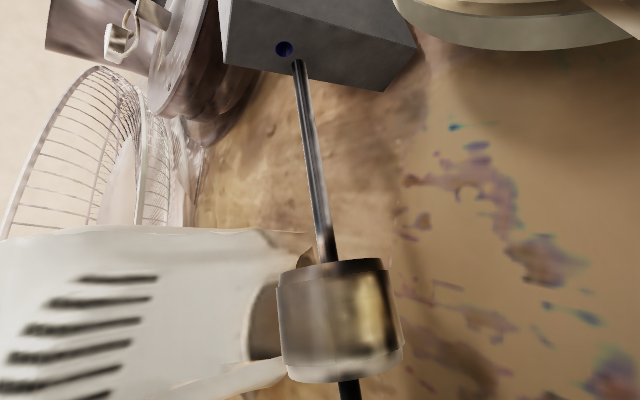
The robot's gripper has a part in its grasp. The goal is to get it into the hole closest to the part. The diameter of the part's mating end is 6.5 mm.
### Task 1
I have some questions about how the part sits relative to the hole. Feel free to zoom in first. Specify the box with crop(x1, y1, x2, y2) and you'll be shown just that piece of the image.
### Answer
crop(230, 20, 340, 130)
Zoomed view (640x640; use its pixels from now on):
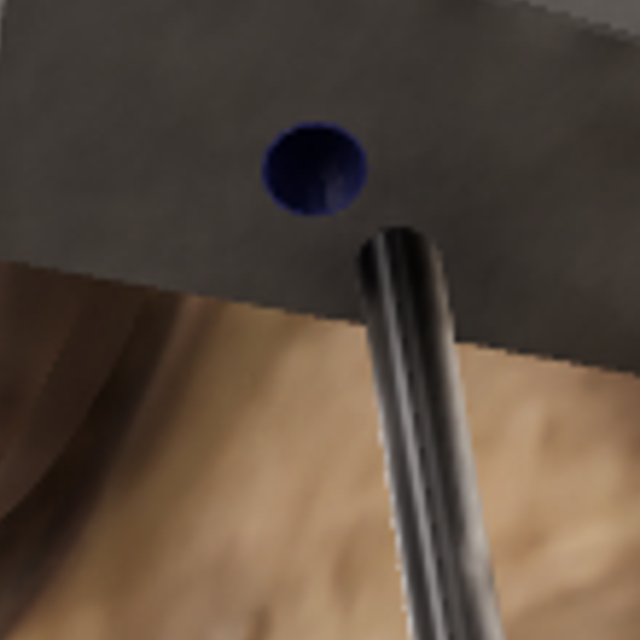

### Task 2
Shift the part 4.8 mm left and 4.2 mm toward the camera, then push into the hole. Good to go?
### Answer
Not yet. Tilt the part's rear end 3° right, pivoting on its leading end. Then make that move, and guide it straight in.
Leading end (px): (396, 253)
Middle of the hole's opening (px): (314, 170)
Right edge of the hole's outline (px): (363, 159)
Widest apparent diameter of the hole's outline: 99 px
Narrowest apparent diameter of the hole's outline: 87 px
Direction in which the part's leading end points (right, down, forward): [-0.15, -0.93, 0.33]
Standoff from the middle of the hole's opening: 5.4 mm
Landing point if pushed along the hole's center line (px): (385, 203)
